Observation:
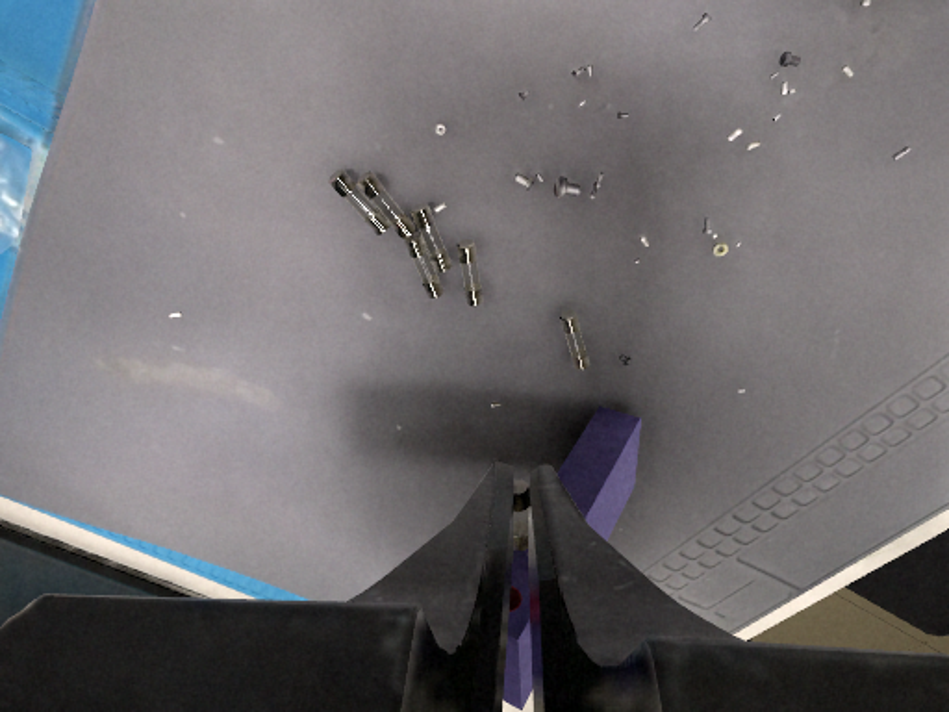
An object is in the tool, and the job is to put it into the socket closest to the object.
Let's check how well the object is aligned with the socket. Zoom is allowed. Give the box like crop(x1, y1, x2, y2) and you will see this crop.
crop(390, 450, 580, 640)
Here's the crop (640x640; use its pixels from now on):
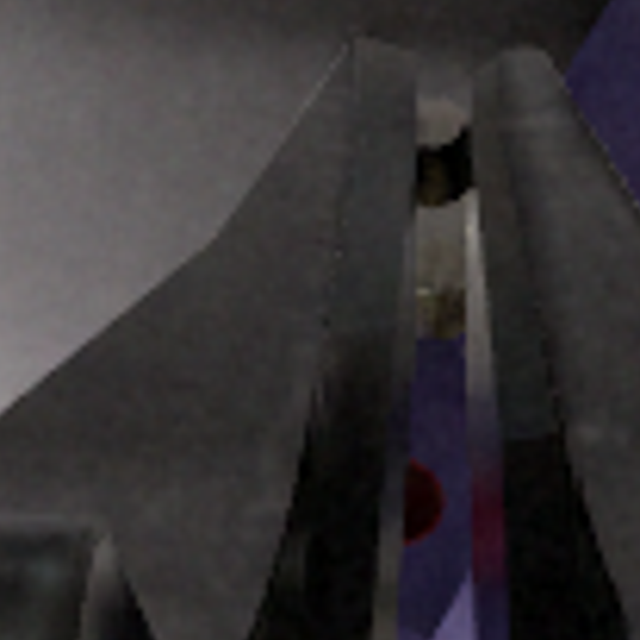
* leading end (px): [438, 315]
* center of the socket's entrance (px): [393, 501]
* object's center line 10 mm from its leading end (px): [434, 219]
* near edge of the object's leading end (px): [440, 345]
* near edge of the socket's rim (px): [395, 542]
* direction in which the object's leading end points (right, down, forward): [0.07, 0.81, 0.58]
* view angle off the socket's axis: 34°
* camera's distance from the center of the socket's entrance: 17.0 cm
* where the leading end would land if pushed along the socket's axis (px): [443, 438]
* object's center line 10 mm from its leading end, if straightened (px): [433, 219]
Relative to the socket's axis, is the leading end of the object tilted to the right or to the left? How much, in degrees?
0°
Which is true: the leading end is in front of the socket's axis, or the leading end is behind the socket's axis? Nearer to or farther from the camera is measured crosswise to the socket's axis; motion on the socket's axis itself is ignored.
behind
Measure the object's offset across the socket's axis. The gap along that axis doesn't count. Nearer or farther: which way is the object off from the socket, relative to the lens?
Farther
